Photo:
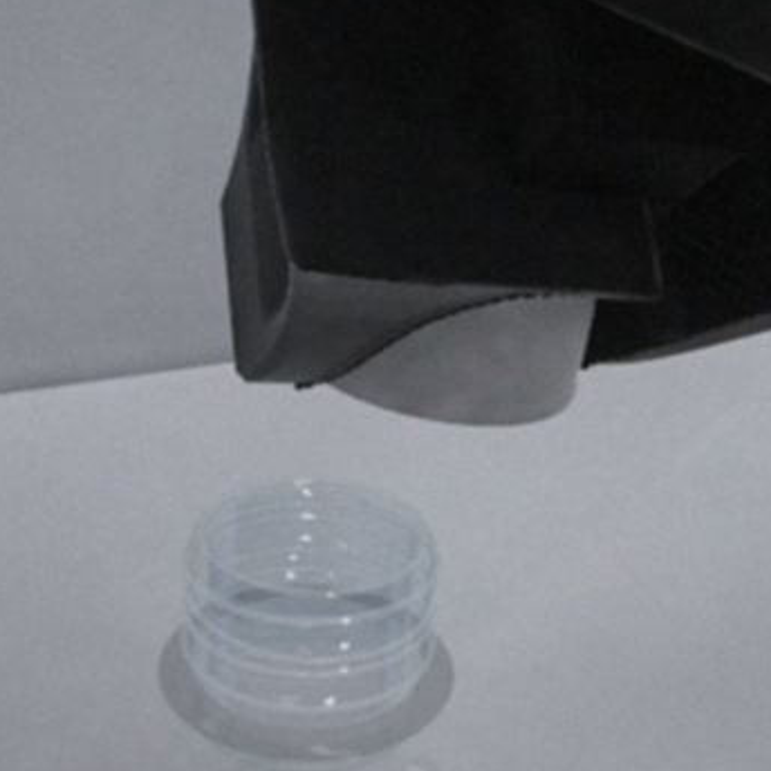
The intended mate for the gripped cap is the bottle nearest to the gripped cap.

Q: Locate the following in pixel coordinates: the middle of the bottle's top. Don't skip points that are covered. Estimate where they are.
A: (314, 529)

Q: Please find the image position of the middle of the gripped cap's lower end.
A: (434, 362)

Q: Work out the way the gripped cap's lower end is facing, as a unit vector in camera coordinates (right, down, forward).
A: [-0.20, 0.88, 0.43]

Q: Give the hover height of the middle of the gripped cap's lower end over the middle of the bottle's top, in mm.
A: 14.8

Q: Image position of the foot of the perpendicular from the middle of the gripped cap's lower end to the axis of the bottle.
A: (320, 402)

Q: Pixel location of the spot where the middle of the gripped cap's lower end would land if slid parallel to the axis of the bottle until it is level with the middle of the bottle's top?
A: (424, 481)

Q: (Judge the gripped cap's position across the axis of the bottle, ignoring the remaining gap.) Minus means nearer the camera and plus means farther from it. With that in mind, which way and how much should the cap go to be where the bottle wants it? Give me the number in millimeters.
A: -12.2 mm

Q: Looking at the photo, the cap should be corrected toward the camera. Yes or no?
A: Yes

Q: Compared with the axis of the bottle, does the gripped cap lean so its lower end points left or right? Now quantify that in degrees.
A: 6 degrees left
